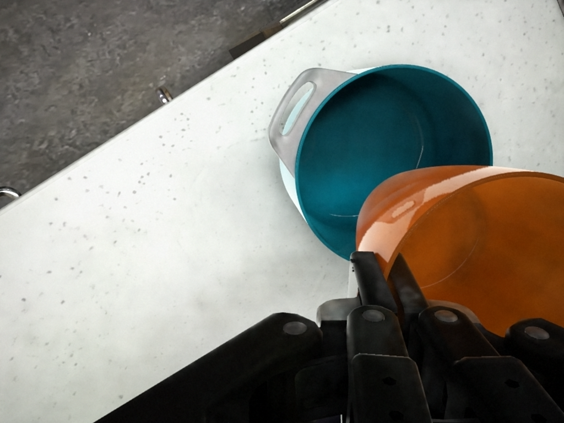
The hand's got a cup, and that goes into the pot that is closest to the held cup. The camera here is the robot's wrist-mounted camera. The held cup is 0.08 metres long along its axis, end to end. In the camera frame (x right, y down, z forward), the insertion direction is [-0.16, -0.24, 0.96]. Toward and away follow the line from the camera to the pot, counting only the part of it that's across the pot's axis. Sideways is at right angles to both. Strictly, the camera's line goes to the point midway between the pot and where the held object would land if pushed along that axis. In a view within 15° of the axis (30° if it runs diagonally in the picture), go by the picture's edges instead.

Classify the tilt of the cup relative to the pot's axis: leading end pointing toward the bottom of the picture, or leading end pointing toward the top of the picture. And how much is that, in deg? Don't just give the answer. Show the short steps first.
Leading end at (412, 226)
50 mm back along its center line: (463, 269)
If it were straight, that would be at (469, 265)
The difference has a component of 5.8 px toward the bottom of the picture
At about 2.97 px/mm, that's 5.8 / 2.97 = 2.0 mm
Its tail end leans asin(2.0 / 50) = 2° that way, so its leading end points toward the top of the picture
So: 2 deg up
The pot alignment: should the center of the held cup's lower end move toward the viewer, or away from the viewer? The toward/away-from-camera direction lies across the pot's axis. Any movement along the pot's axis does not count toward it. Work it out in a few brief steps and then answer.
Leading end at (412, 226), pot at (397, 171)
Gap along the axis ≈ 71.4 mm
Pushed straight in, it lands at (361, 192)
Its miss has a component of 19.6 px toward the viewer
Scale that way ≈ 1.71 px/mm
Offset = 19.6 / 1.71 = 11.5 mm
So: Away
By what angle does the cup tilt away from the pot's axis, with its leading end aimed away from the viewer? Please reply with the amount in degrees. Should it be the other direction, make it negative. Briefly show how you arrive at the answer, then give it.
Leading end at (412, 226)
50 mm back along its center line: (463, 269)
If it were straight, that would be at (469, 265)
The difference has a component of 2.6 px toward the viewer
At about 2.61 px/mm, that's 2.6 / 2.61 = 1.0 mm
Its tail end leans asin(1.0 / 50) = 1° that way, so its leading end points away from the viewer
So: 1
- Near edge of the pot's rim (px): (311, 122)
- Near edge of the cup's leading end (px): (364, 200)
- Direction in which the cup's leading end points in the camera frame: [-0.13, -0.26, 0.96]
